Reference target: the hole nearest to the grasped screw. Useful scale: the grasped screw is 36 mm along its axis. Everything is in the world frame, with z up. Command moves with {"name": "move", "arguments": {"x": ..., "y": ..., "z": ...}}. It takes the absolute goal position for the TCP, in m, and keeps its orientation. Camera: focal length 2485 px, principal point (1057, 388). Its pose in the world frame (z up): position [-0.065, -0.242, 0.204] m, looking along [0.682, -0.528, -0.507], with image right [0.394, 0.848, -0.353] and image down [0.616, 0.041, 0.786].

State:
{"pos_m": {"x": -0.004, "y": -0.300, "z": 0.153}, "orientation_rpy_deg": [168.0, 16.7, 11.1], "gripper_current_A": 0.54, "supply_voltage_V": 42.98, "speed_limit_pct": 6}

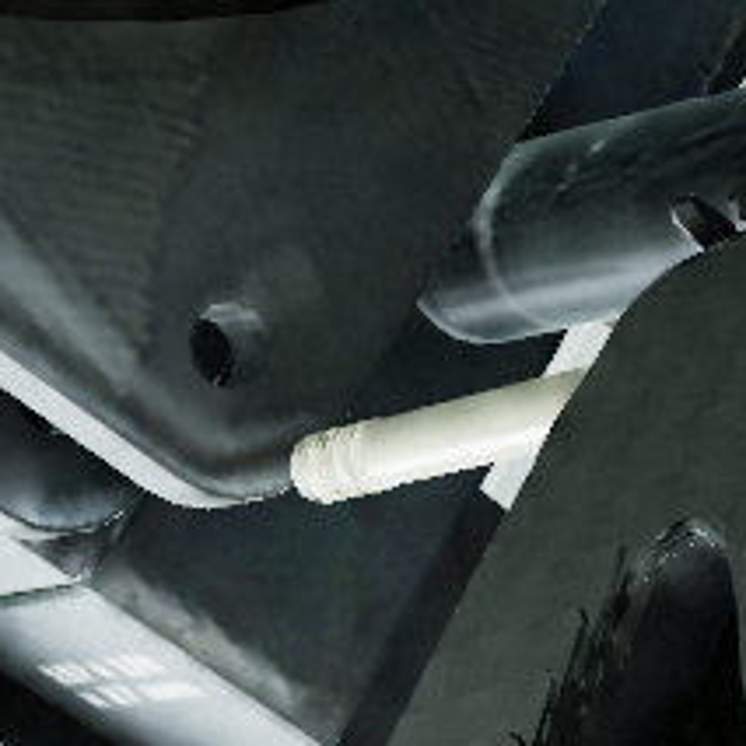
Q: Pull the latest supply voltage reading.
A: 42.98 V

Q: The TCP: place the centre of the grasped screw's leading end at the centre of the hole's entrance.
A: {"name": "move", "arguments": {"x": -0.010, "y": -0.303, "z": 0.150}}
